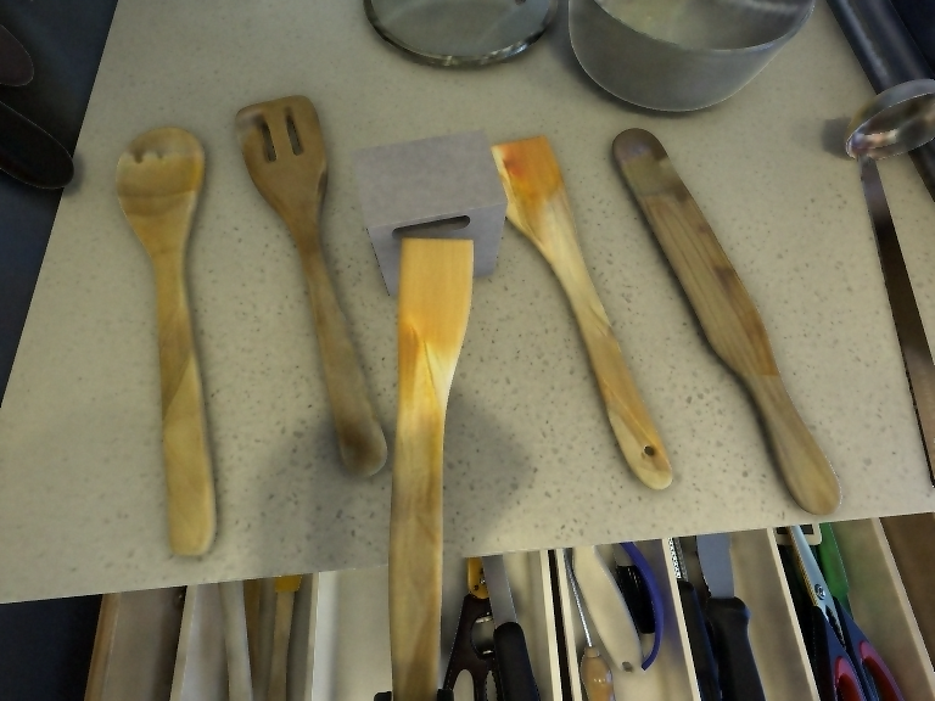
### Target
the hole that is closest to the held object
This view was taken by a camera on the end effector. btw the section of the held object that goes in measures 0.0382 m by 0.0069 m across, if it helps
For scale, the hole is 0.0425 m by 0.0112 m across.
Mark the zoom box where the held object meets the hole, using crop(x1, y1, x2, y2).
crop(220, 80, 650, 510)
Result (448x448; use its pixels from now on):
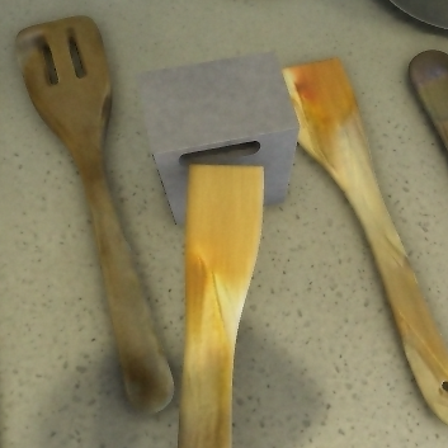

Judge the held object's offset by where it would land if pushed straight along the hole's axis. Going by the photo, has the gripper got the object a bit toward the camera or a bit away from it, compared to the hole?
A bit away from the camera, 3 mm.

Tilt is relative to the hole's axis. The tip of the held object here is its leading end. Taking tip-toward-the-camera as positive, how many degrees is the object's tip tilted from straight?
-3 degrees

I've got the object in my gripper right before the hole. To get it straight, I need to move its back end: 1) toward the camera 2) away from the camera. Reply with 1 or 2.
2

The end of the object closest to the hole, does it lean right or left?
It leans right.

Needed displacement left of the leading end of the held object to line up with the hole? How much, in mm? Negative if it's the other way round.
2
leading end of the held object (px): (226, 166)
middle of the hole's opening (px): (220, 154)
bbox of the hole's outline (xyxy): [178, 141, 260, 166]
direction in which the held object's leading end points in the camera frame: [-0.01, -0.95, 0.33]
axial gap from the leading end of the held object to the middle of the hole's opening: 6 mm
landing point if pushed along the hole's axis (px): (223, 156)
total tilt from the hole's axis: 14°
